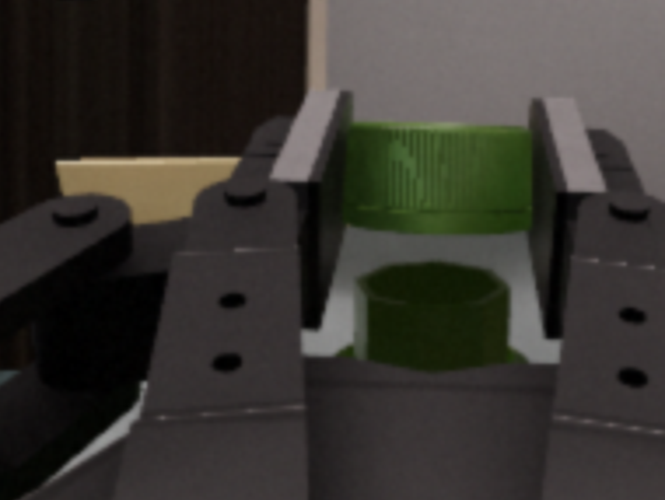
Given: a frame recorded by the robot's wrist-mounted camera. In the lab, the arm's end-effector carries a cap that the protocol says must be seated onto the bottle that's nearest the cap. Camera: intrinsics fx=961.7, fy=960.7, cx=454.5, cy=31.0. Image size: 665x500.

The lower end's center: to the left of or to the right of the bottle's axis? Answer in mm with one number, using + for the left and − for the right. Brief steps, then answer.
Lower end at x=436, y=223, bottle at x=432, y=282
Gap along the axis ≈ 9.6 mm
Pushed straight on, it lands at x=435, y=283
Its miss has a component of 3.4 px to the right
Scale that way ≈ 6.27 px/mm
Offset = 3.4 / 6.27 = 0.5 mm
=> -0.5
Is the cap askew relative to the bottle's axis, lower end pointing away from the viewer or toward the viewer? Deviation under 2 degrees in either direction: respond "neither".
toward
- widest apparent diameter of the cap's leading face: 191 px
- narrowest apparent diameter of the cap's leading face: 21 px
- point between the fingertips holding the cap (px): x=439, y=164
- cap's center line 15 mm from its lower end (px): x=440, y=129
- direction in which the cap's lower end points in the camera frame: [-0.03, 1.00, -0.09]
